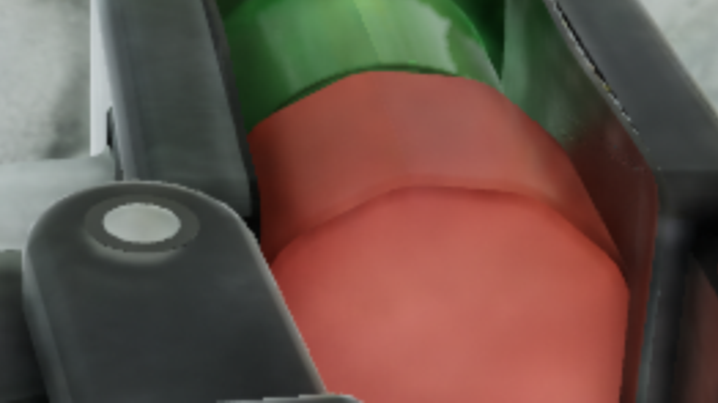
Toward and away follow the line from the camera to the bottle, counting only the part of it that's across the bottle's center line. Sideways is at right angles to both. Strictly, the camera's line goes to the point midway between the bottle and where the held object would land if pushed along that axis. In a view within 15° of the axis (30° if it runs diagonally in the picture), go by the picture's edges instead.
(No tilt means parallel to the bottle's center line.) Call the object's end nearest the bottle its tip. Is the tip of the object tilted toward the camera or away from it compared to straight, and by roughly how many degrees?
Away from the camera, 4.5°
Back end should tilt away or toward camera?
away
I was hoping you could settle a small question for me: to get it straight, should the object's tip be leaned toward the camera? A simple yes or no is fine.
Yes
